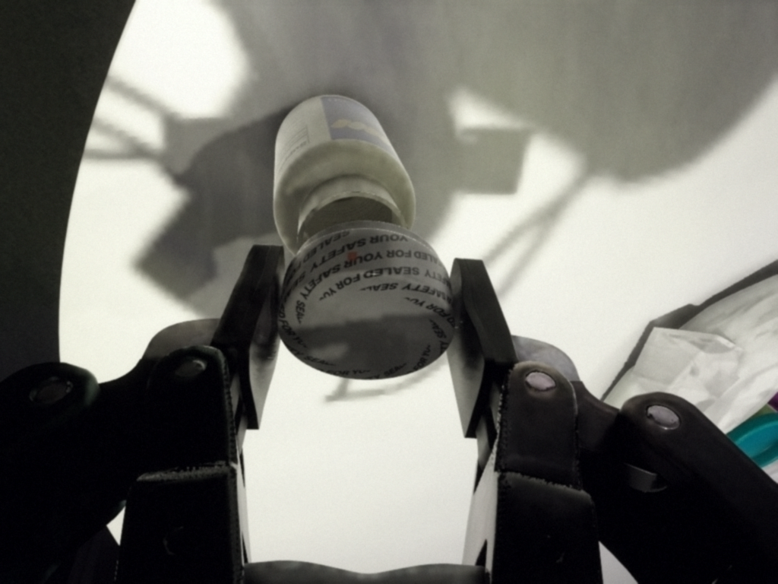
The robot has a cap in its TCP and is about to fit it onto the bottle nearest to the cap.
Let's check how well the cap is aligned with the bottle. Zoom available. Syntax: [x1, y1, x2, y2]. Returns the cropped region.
[140, 60, 480, 400]
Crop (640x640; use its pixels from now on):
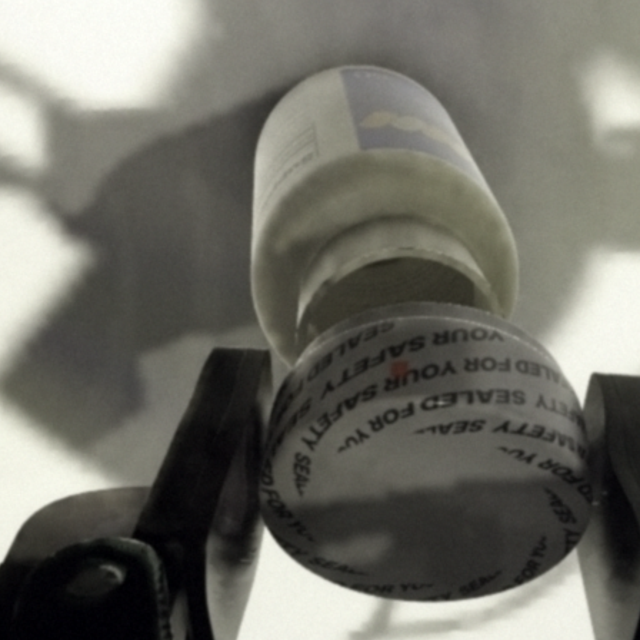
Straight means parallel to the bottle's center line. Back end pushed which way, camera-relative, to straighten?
Toward the camera.
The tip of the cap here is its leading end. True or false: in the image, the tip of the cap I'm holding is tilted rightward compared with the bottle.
True
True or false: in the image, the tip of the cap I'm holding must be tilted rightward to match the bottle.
False
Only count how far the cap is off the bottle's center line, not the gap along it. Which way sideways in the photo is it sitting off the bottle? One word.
right
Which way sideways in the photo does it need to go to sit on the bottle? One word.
left
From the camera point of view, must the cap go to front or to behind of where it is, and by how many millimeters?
To behind, 3.9 mm
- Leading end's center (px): (429, 409)
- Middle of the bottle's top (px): (403, 348)
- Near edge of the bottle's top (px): (378, 251)
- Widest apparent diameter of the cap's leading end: 284 px
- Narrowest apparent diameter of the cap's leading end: 196 px
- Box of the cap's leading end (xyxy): [286, 300, 570, 496]
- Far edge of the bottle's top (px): (425, 433)
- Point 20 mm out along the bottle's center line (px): (421, 420)
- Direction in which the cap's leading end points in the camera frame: [0.00, -0.75, 0.66]
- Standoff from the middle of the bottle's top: 23.7 mm
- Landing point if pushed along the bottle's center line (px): (406, 324)
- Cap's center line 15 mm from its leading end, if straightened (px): (447, 478)
